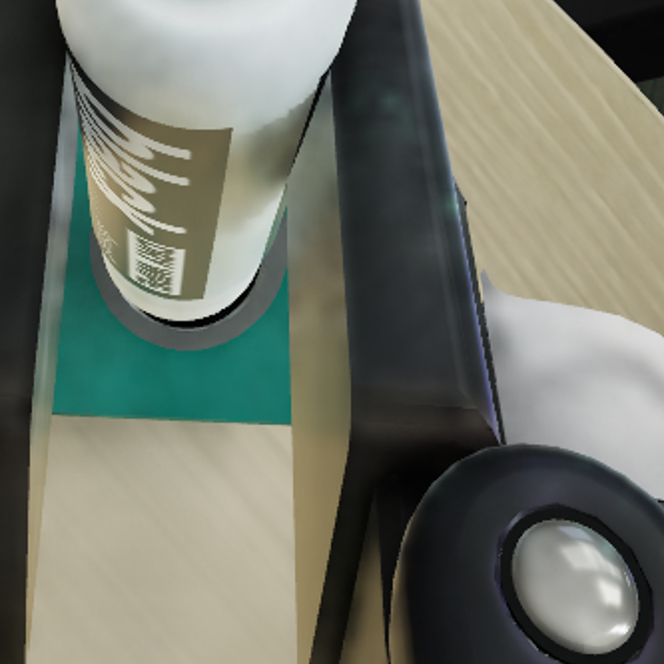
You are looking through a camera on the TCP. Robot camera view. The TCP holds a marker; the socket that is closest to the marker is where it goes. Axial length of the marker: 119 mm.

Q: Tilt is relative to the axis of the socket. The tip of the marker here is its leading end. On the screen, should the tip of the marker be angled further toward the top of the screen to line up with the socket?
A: Yes
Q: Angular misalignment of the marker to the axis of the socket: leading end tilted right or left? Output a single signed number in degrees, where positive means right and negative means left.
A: -1
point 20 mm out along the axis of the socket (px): [190, 233]
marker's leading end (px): [182, 233]
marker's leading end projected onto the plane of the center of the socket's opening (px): [182, 240]
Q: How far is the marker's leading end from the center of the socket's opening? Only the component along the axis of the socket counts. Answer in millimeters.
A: Hard to tell when looking along the axis: probably 1 to 19 mm. A side view would settle it.
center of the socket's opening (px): [189, 241]
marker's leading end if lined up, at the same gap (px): [190, 235]
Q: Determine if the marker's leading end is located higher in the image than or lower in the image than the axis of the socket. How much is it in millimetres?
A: 0.2 mm higher
